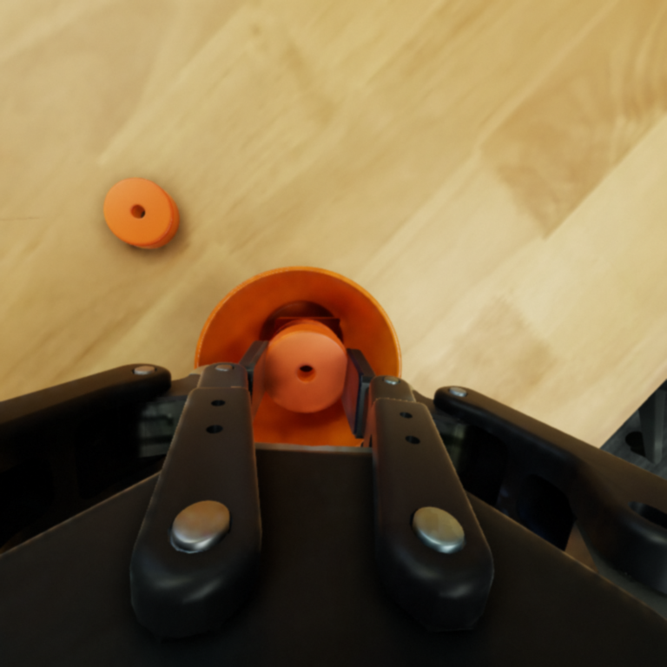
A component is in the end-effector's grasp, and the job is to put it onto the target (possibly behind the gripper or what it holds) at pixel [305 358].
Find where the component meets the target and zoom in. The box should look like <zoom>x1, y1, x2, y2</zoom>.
<zoom>240, 270, 390, 420</zoom>
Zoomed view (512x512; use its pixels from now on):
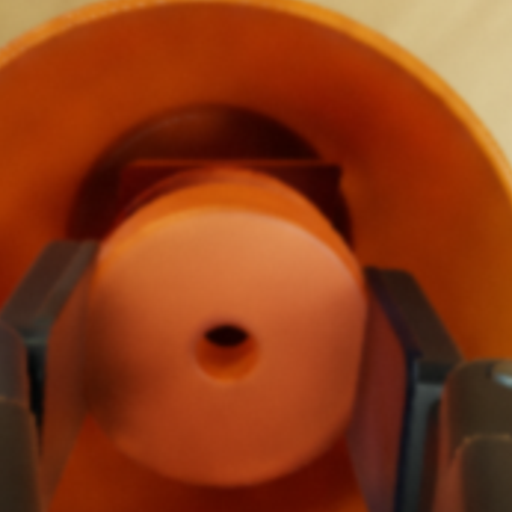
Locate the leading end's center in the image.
[226, 320]
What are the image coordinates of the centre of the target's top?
[223, 300]
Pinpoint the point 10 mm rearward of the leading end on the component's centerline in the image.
[227, 353]
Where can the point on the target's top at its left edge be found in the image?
[88, 303]
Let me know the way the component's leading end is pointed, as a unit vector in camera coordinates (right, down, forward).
[-0.09, -0.30, 0.95]
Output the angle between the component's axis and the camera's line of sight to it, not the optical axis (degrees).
23°
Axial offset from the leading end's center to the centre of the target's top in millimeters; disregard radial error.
Unclear from nearly end-on: about 8 to 23 mm. A look from the side would help.
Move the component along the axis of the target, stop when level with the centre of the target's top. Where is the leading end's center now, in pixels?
[225, 301]
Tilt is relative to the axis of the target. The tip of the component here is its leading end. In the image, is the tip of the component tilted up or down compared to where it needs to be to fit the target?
up
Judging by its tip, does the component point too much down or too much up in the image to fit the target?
up
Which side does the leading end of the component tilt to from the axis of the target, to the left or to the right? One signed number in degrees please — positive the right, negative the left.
1
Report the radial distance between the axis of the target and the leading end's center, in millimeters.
0.3 mm
